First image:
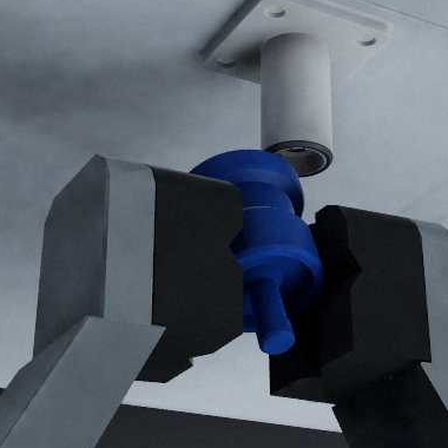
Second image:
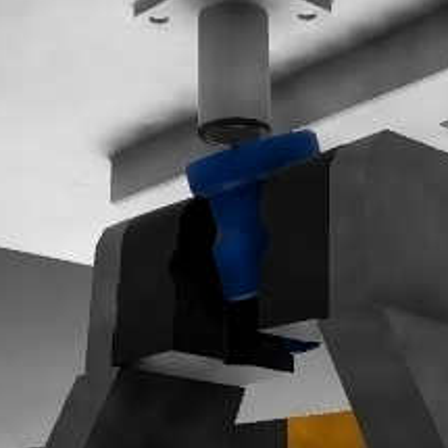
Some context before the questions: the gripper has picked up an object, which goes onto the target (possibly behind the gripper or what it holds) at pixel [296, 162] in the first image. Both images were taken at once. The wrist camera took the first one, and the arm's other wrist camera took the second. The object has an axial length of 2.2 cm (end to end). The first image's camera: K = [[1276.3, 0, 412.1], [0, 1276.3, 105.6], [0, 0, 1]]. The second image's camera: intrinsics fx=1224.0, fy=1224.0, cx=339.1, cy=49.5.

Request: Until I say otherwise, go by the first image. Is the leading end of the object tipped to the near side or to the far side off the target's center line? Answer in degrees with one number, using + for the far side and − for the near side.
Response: 19
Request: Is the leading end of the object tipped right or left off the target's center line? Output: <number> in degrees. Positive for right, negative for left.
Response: -12
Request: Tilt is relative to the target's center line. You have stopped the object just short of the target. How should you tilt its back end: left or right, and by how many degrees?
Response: Left, 12°
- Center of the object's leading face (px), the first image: (236, 194)
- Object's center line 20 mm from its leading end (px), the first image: (273, 328)
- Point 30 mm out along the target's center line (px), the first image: (300, 418)
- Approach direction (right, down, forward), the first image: [-0.06, -0.86, 0.51]
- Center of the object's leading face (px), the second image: (249, 147)
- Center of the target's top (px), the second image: (234, 136)
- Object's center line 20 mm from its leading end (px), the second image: (301, 330)
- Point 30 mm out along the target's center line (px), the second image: (238, 407)
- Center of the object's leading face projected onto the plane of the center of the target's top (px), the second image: (248, 113)
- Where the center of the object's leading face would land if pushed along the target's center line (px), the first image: (236, 163)
